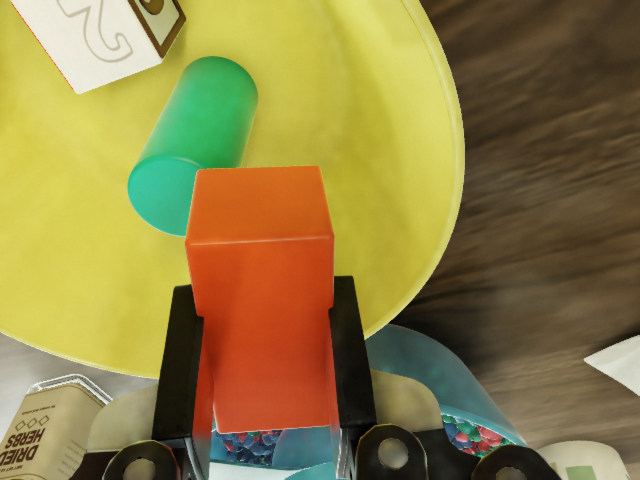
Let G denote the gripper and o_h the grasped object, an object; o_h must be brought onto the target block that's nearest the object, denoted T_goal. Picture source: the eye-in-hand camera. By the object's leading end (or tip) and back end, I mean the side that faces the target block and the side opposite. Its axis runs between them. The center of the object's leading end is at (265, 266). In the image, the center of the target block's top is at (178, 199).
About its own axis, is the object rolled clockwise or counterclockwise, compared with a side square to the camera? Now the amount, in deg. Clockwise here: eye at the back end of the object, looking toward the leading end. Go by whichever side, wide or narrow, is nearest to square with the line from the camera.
2.4° counterclockwise

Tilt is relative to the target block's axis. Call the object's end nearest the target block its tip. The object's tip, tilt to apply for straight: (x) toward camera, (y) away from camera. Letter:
x

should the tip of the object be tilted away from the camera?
no

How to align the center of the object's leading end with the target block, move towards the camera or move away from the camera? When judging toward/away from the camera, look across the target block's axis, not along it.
Towards

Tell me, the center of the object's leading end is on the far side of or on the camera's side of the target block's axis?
Far side

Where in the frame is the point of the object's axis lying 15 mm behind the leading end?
(266, 304)

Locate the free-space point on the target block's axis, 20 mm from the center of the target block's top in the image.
(158, 249)

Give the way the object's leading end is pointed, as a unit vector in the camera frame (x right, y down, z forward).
[-0.09, -0.58, 0.81]

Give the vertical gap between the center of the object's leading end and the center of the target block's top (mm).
14.8

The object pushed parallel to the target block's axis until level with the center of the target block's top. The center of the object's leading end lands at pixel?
(272, 229)

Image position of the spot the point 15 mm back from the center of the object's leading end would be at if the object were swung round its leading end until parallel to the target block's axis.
(257, 309)

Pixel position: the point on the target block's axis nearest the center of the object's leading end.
(163, 235)

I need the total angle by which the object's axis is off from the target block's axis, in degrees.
10.5
